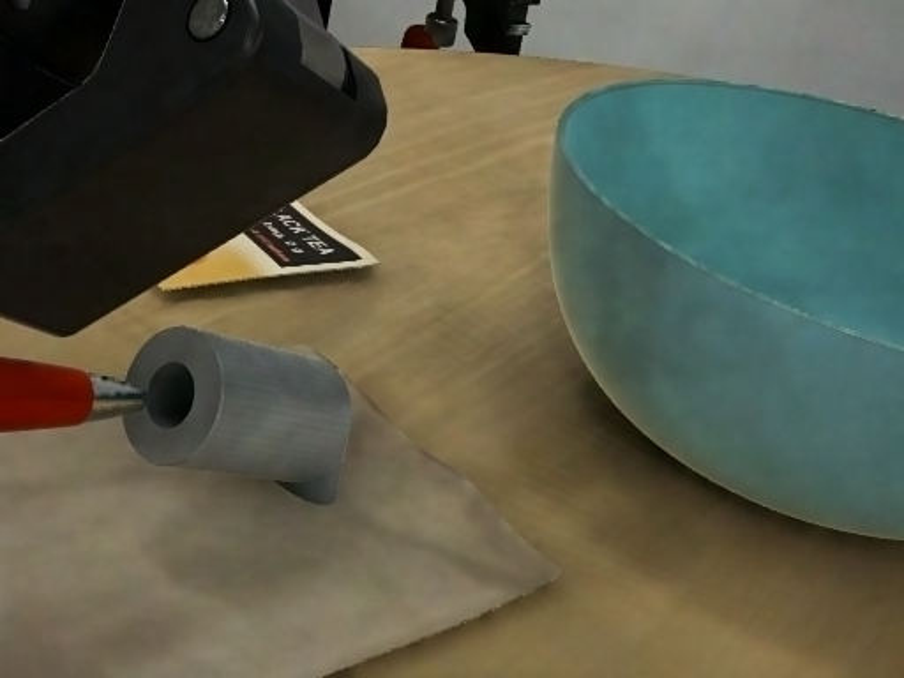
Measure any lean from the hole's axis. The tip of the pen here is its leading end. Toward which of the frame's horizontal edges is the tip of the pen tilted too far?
Toward the top edge
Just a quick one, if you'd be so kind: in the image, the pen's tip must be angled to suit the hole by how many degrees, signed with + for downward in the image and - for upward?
+6°
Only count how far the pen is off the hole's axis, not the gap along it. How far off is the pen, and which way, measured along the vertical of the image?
1.7 mm toward the bottom
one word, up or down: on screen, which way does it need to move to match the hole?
up
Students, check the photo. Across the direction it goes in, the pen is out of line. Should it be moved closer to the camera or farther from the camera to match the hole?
Farther
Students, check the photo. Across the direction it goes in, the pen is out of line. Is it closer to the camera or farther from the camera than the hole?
Closer
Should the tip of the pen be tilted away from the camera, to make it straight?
Yes
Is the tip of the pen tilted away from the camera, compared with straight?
No
